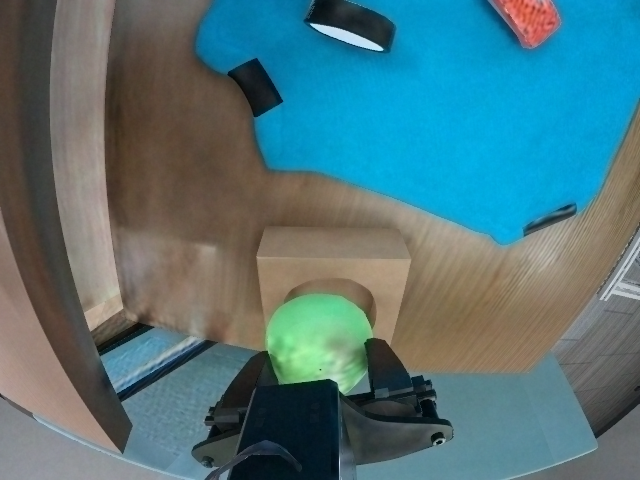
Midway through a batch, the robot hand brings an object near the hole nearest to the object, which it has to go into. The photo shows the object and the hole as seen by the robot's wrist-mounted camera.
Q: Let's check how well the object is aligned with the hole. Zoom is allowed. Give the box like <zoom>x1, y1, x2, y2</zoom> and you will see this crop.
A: <zoom>180, 240, 410, 470</zoom>
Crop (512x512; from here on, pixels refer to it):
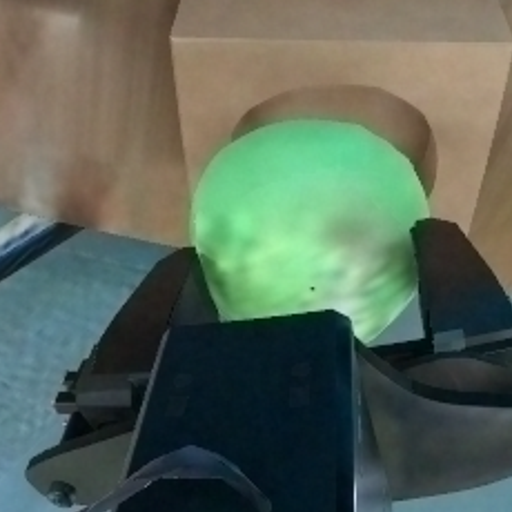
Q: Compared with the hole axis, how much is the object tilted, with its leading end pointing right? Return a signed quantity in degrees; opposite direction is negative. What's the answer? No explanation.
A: 1
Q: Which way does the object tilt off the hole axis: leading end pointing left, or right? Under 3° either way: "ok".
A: ok
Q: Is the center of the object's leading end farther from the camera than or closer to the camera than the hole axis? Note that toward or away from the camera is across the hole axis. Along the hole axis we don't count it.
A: closer
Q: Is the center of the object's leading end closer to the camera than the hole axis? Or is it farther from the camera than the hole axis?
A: closer
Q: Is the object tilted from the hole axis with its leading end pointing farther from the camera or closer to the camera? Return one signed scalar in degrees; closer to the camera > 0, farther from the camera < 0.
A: -23
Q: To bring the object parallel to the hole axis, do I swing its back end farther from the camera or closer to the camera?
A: farther
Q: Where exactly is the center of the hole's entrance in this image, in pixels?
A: (334, 169)
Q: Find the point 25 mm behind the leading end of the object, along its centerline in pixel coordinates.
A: (309, 283)
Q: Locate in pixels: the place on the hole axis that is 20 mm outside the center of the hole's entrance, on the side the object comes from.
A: (335, 221)
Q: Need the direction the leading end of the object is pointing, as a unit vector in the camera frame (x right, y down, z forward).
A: [0.03, -0.15, 0.99]
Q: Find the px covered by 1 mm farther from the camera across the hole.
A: 2.4
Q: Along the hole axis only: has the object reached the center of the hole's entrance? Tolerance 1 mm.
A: no
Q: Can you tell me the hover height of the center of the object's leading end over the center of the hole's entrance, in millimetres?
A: 28.8 mm
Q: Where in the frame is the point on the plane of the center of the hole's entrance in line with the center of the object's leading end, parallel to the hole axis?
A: (313, 156)
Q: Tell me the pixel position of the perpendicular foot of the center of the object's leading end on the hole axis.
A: (336, 246)
